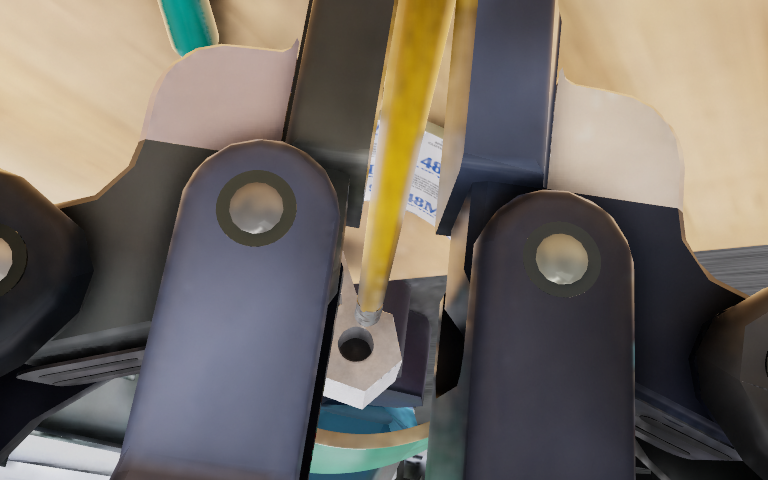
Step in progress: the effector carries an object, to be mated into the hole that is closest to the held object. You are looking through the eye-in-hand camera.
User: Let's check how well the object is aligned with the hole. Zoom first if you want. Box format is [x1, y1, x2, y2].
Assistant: [310, 280, 430, 400]
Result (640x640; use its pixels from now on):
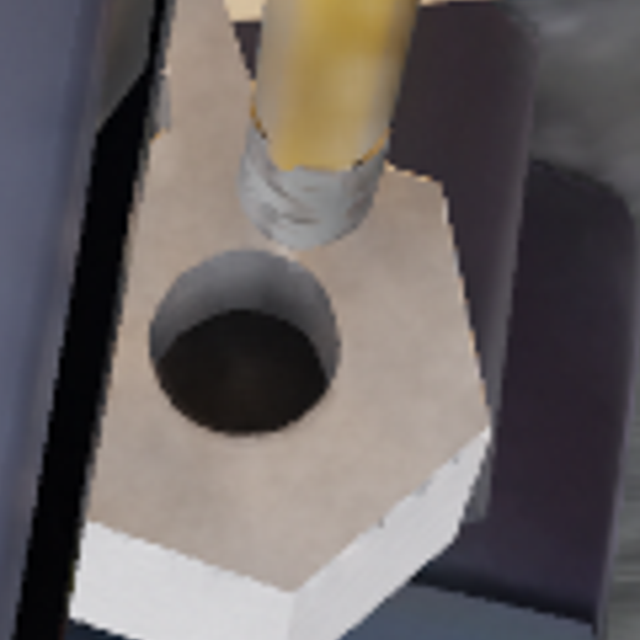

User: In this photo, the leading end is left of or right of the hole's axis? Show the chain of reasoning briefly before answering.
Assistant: Leading end at (306, 182), hole at (246, 342)
Gap along the axis ≈ 31.8 mm
Pushed straight in, it lands at (289, 323)
Its miss has a component of 42.3 px right
Scale that way ≈ 15.6 px/mm
Offset = 42.3 / 15.6 = 2.7 mm
Answer: right

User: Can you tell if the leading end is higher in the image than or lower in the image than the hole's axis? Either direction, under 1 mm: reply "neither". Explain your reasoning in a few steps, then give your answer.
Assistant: Leading end at (306, 182), hole at (246, 342)
Gap along the axis ≈ 31.8 mm
Pushed straight in, it lands at (289, 323)
Its miss has a component of 19.6 px up in the image
Scale that way ≈ 15.27 px/mm
Offset = 19.6 / 15.27 = 1.3 mm
Answer: higher
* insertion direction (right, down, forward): [-0.06, 0.38, 0.92]
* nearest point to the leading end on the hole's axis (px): (258, 203)
